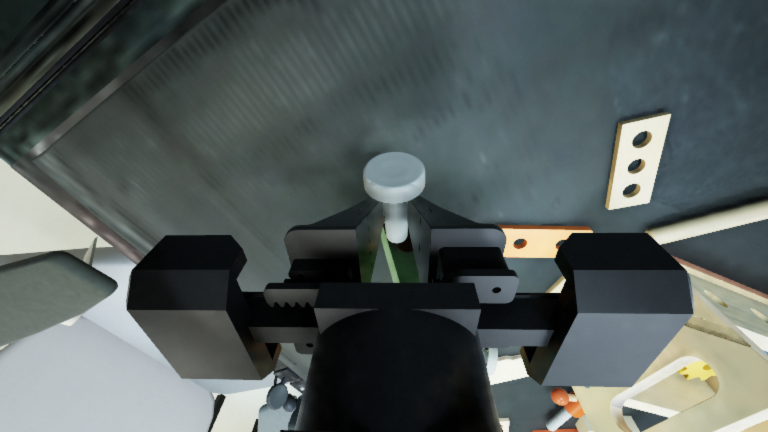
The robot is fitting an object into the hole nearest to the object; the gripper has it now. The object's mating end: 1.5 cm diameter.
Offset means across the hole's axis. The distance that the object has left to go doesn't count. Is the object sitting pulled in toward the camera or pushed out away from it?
Pushed out away from the camera, 1.5 mm.
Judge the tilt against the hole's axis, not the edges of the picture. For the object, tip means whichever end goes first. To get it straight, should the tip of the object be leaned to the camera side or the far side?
Lean it 3° to the far side.
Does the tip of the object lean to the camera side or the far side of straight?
It leans to the camera side, by 3°.
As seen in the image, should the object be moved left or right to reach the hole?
Right
